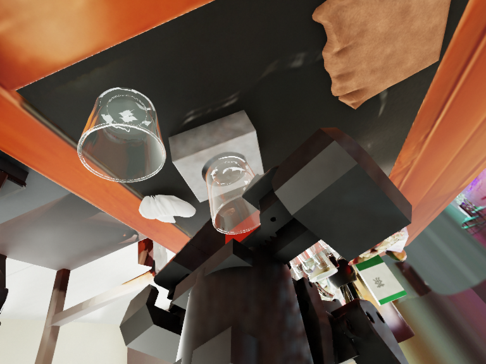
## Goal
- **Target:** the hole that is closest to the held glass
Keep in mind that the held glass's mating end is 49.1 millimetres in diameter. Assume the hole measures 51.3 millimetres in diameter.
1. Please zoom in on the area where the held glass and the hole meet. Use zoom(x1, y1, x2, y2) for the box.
zoom(170, 110, 290, 230)
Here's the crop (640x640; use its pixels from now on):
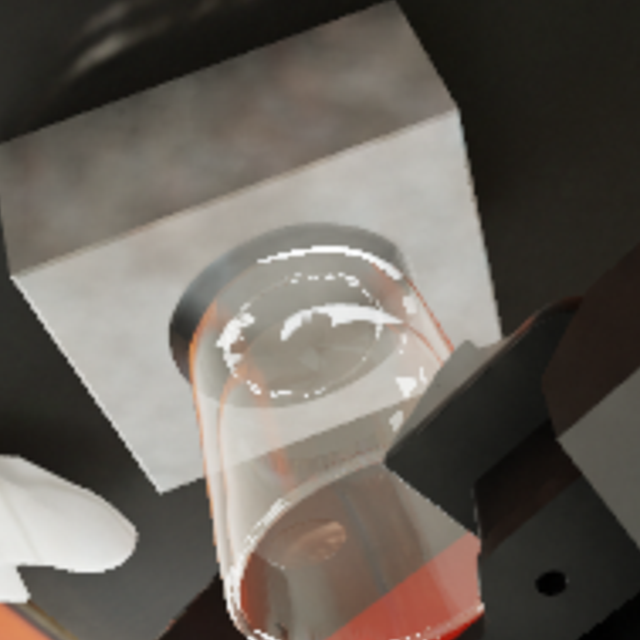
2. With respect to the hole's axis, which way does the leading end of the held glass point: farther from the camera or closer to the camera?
Farther
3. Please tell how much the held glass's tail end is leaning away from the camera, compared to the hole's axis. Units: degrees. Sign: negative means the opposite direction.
-4.7
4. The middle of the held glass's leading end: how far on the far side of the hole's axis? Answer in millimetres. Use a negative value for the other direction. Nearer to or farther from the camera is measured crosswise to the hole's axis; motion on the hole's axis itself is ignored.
-0.4
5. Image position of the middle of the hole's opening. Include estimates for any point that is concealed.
(295, 322)
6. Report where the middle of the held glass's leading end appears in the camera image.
(303, 335)
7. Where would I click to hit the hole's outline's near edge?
(262, 232)
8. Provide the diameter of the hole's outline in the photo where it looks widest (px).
257 px
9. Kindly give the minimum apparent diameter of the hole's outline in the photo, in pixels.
173 px
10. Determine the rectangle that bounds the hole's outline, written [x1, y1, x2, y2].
[168, 223, 418, 408]
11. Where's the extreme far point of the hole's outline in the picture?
(323, 397)
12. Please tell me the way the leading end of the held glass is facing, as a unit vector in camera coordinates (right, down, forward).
[-0.31, -0.67, 0.67]
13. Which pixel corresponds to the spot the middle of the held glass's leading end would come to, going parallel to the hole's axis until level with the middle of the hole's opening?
(297, 320)
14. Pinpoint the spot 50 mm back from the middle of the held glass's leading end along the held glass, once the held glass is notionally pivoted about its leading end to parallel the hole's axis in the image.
(378, 541)
